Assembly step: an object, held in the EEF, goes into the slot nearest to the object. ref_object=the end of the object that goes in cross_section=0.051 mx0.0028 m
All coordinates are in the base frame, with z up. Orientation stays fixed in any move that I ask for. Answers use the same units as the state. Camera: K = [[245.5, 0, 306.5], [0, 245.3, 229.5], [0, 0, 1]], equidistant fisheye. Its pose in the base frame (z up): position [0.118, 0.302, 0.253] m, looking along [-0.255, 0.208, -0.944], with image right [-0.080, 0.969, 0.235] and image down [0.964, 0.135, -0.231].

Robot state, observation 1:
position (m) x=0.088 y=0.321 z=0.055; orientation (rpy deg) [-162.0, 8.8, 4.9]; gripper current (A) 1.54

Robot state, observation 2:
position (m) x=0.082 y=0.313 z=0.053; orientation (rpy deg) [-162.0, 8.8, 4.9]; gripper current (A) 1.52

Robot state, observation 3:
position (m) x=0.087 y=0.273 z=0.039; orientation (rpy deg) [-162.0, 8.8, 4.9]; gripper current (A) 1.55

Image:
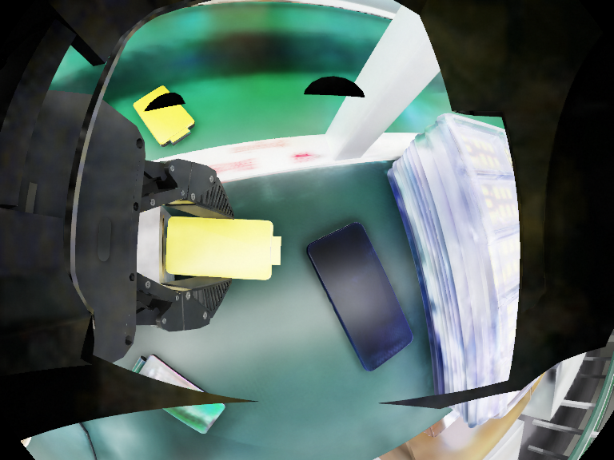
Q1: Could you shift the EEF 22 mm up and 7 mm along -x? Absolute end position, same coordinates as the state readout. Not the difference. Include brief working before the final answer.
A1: Now at x=0.087 y=0.273 z=0.039
Move by x=-0.007 y=0.000 z=0.022
x: 0.087 - 0.007 = 0.080
y: 0.273 + 0.000 = 0.273
z: 0.039 + 0.022 = 0.061
Final answer: x=0.080 y=0.273 z=0.061

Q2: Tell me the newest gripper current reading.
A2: 1.55 A

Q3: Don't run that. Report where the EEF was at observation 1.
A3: x=0.088 y=0.321 z=0.055

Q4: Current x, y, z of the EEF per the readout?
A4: x=0.087 y=0.273 z=0.039
